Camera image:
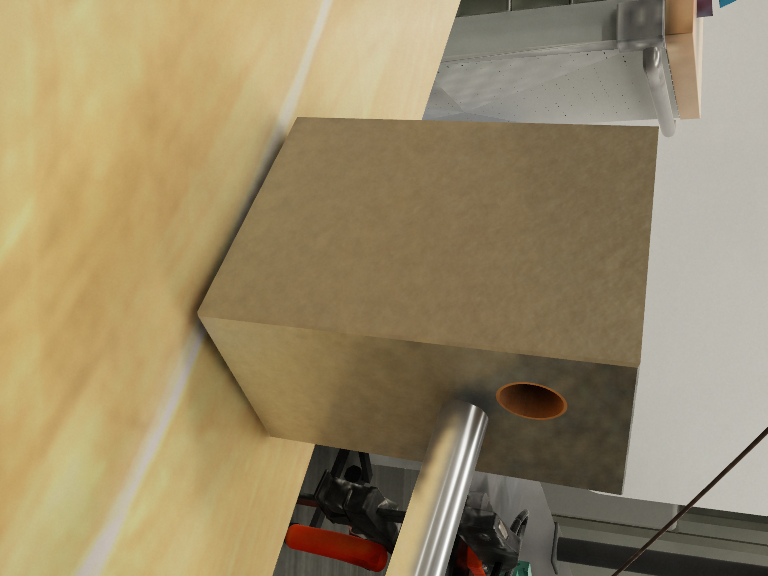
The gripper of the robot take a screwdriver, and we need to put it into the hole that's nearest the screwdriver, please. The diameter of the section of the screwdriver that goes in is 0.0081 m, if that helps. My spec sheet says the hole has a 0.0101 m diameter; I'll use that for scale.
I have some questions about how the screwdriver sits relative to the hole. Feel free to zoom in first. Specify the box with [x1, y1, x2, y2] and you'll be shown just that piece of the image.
[340, 246, 670, 576]
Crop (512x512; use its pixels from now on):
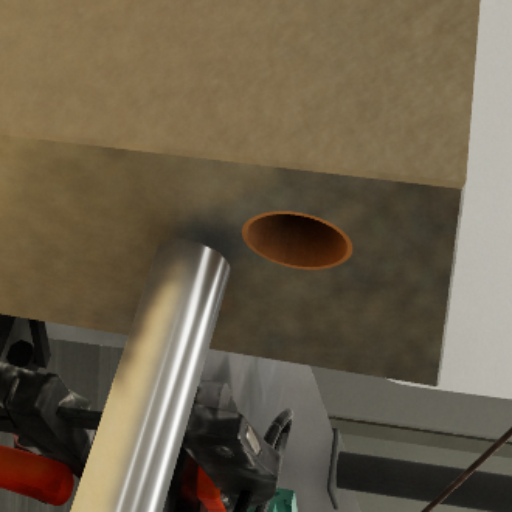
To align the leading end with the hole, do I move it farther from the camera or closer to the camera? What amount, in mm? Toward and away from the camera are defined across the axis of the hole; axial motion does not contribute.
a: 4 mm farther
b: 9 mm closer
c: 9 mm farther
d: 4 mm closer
d
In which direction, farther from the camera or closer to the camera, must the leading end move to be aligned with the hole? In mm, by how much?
Closer, 4 mm
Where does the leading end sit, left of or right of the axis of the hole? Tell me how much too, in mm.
Left, 10 mm
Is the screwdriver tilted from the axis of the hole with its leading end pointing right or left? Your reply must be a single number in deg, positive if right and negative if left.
4
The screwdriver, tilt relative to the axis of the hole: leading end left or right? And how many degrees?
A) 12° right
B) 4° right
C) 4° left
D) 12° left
B
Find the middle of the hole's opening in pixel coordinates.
(296, 241)
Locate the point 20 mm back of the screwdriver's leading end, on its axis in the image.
(139, 436)
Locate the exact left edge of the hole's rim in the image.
(246, 230)
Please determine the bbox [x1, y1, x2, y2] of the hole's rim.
[246, 214, 347, 266]
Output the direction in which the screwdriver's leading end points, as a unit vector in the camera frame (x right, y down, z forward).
[0.32, -0.76, 0.56]
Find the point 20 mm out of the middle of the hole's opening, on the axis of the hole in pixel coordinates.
(264, 428)
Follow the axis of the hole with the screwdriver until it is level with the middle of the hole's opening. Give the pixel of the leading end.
(198, 239)
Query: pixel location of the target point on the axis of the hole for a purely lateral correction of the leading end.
(293, 258)
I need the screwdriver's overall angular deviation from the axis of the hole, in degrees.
4°
